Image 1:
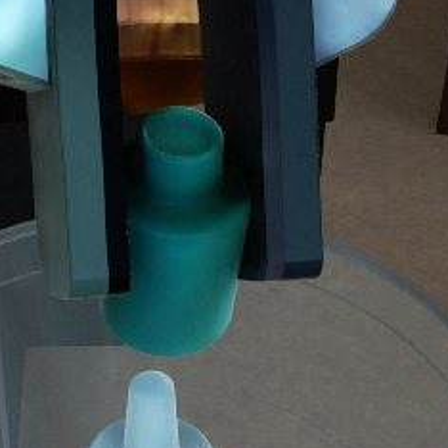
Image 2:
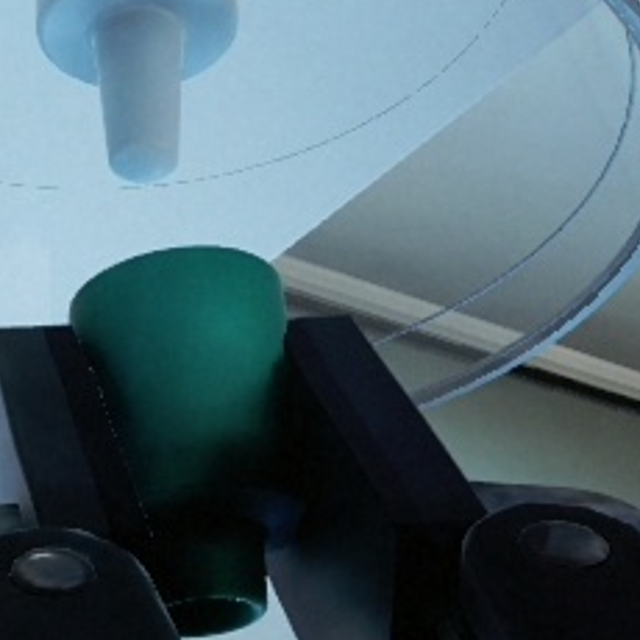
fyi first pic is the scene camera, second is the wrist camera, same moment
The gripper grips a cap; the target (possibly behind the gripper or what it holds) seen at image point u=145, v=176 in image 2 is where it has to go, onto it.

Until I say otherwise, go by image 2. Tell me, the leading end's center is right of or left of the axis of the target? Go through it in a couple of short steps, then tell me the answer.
Leading end at (172, 292), target at (145, 176)
Gap along the axis ≈ 11.7 mm
Pushed straight on, it lands at (164, 174)
Its miss has a component of 19.4 px right
Scale that way ≈ 11.96 px/mm
Offset = 19.4 / 11.96 = 1.6 mm
So: right

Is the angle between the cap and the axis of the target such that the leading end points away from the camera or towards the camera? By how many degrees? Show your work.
If it were straight, the cap would be seen about 58° from end-on
It's seen about 63° from end-on
Its rear end leans 63 - 58 = 5° away from the camera, so its leading end points towards the camera
So: towards, 5°
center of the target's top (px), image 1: (152, 378)
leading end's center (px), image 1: (164, 307)
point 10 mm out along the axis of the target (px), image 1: (153, 321)
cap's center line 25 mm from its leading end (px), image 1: (179, 150)
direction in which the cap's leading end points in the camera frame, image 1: [-0.04, 0.69, 0.73]
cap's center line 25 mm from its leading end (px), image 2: (198, 585)
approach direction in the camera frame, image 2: [0.02, -0.84, 0.54]
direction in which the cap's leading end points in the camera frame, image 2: [-0.01, -0.88, 0.48]
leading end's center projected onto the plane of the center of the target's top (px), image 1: (163, 374)
